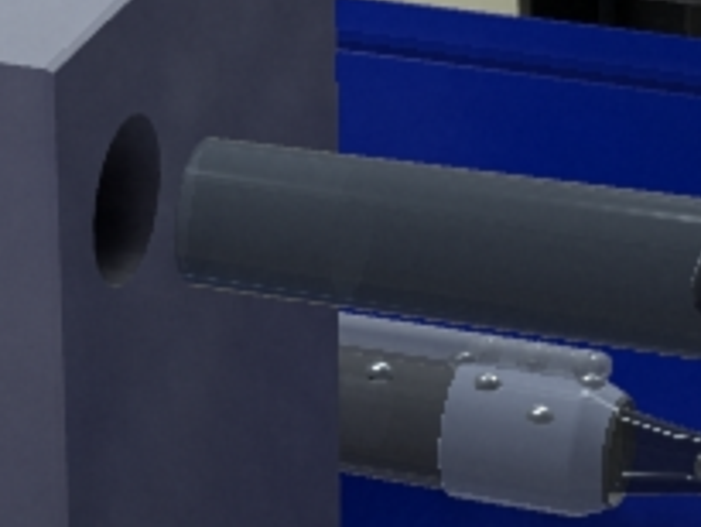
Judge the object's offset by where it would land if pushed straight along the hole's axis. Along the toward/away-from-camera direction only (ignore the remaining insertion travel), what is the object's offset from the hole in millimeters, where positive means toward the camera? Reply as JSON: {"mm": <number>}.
{"mm": -2}
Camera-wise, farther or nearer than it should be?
Farther
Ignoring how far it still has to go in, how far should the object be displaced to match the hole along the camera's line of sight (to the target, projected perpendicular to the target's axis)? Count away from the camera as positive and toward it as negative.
-2 mm
